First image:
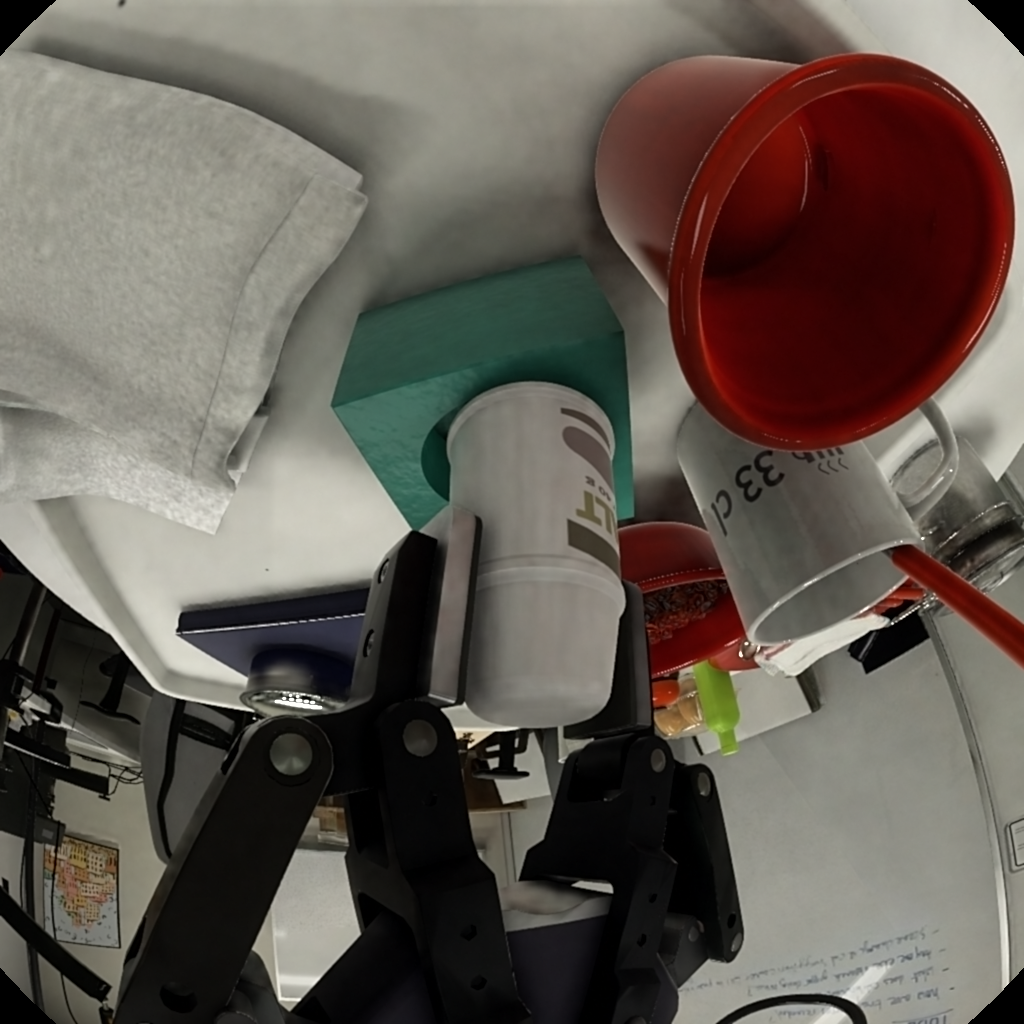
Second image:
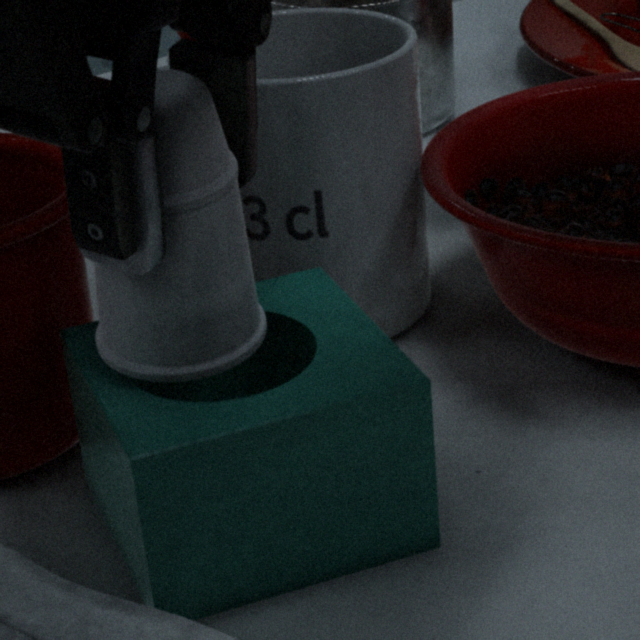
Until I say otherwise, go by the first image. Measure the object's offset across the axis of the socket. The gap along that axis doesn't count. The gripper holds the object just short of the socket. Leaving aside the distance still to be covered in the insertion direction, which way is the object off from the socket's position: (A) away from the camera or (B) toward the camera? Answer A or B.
B
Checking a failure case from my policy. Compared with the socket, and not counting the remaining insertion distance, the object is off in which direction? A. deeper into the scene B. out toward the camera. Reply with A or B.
B
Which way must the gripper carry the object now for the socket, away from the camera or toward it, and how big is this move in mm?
Away from the camera, 8.8 mm.
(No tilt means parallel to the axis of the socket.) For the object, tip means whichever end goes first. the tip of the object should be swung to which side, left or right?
left
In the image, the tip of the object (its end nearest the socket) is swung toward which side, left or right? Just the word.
right
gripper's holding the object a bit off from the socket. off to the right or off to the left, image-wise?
to the right
